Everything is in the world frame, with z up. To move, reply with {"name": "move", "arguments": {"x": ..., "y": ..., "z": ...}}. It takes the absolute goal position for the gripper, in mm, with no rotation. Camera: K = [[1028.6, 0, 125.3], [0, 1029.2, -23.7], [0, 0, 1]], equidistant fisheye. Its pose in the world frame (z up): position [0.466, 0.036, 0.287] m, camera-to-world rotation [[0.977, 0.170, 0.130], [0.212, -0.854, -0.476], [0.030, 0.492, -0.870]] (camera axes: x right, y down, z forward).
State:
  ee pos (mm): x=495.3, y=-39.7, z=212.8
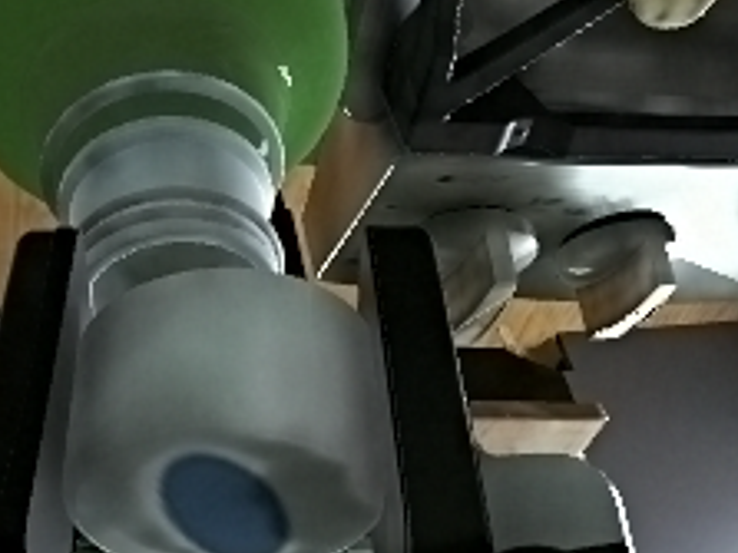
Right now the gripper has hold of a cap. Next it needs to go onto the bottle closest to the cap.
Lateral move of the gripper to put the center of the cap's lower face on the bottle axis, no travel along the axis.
{"name": "move", "arguments": {"x": 494.3, "y": -51.4, "z": 212.8}}
